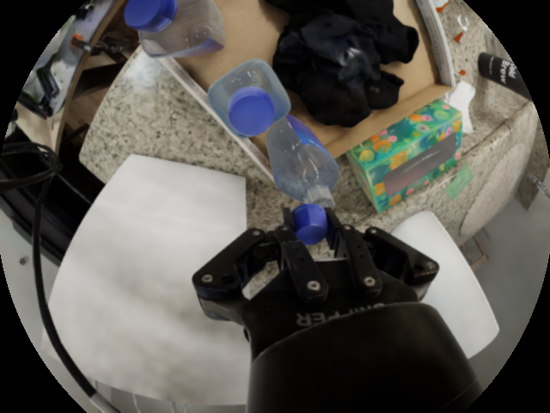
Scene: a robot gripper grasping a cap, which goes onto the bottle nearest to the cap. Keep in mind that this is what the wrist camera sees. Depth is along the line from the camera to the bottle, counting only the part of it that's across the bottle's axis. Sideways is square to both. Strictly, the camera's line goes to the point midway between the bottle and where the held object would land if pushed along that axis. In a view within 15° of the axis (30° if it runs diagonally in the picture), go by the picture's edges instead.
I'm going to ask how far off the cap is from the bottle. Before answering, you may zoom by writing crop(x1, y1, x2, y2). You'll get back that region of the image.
crop(260, 150, 370, 260)
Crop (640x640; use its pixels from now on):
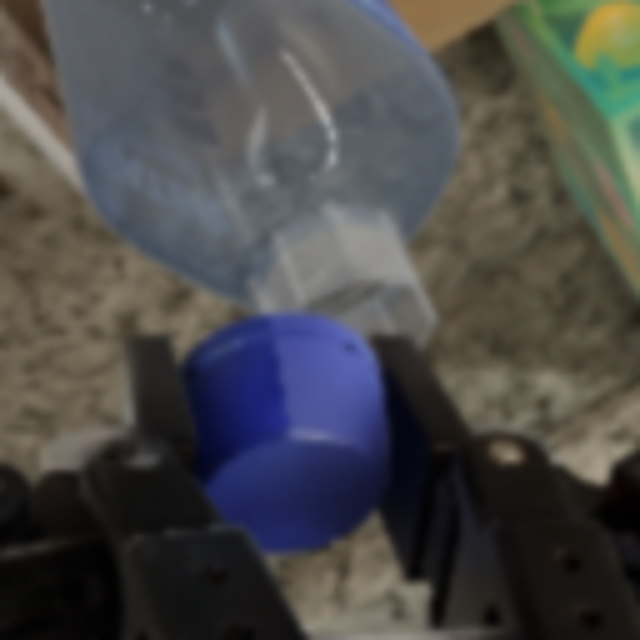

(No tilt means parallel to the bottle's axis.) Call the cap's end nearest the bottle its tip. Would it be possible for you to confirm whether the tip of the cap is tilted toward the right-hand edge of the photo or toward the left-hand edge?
It is tilted toward the right-hand edge.

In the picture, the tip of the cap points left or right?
right

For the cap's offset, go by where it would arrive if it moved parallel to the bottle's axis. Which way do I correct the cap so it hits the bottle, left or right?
right

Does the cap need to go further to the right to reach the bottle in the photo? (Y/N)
Y

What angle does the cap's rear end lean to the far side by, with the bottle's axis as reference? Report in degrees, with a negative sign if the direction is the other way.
-2.3
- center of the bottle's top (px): (357,336)
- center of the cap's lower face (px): (273,387)
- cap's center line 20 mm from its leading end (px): (291,490)
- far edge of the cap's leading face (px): (299,451)
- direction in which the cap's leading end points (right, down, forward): [0.00, -0.68, 0.74]
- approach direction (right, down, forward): [-0.10, -0.67, 0.73]
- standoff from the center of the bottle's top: 4.5 mm
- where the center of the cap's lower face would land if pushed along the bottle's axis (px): (267,366)
